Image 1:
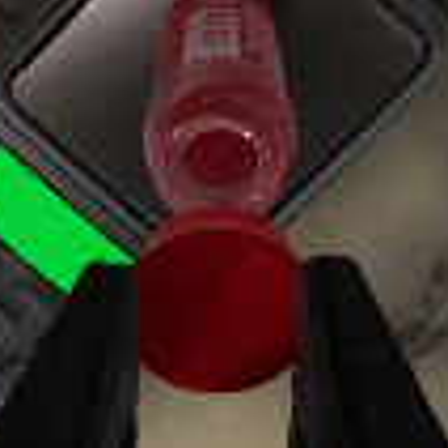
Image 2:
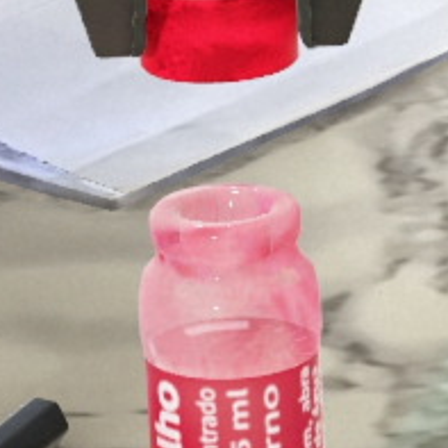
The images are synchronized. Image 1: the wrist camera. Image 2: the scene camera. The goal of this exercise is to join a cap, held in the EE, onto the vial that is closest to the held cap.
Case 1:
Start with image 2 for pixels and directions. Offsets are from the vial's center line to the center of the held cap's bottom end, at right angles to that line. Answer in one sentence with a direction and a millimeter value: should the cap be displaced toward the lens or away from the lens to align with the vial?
It should be displaced 5 mm away from the lens.
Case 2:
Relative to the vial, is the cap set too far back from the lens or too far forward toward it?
Too far forward toward the lens, 5 mm.
